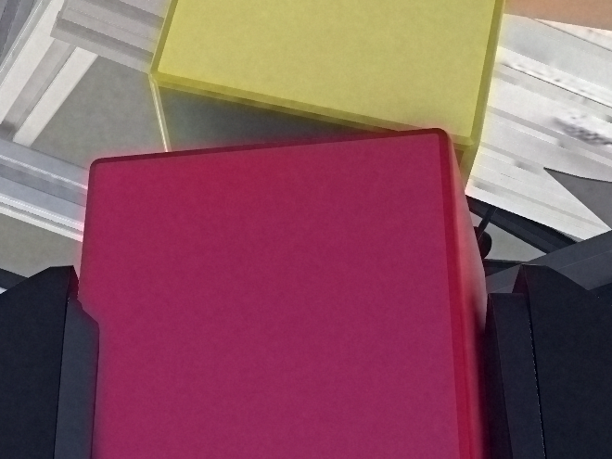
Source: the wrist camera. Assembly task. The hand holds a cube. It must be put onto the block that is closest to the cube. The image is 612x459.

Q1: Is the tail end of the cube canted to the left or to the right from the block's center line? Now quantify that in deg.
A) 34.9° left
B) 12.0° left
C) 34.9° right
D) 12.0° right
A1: D
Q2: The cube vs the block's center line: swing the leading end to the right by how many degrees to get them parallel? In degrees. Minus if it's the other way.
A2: 12.0
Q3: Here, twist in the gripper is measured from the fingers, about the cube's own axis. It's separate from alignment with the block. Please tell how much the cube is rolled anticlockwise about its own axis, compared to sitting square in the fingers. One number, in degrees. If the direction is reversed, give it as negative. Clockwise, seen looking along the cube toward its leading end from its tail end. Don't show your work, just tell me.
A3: 11.9
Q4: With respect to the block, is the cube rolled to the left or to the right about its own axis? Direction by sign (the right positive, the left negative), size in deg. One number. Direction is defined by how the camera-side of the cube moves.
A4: -12.5
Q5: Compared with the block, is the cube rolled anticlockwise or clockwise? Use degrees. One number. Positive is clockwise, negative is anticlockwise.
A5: -12.5
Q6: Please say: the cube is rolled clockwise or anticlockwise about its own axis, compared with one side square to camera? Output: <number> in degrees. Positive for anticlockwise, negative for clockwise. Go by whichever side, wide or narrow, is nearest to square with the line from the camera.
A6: 11.8
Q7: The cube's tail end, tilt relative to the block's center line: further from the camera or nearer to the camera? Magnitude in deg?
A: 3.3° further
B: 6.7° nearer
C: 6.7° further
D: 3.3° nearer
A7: B
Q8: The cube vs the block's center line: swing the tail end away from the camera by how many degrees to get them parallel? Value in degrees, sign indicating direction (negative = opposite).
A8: 6.7
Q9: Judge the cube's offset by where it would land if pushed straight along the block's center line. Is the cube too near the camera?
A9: Yes
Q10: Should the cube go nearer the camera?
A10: No
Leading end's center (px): (297, 212)
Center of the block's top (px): (306, 176)
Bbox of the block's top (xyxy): [142, 78, 481, 259]
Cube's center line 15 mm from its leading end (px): (297, 374)
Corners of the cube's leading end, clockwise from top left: (86, 154), (449, 121), (484, 264), (178, 283)
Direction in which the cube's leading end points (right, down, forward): [0.06, -0.83, 0.55]
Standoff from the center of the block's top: 5.5 mm
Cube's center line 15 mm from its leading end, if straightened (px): (258, 374)
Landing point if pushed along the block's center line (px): (310, 157)
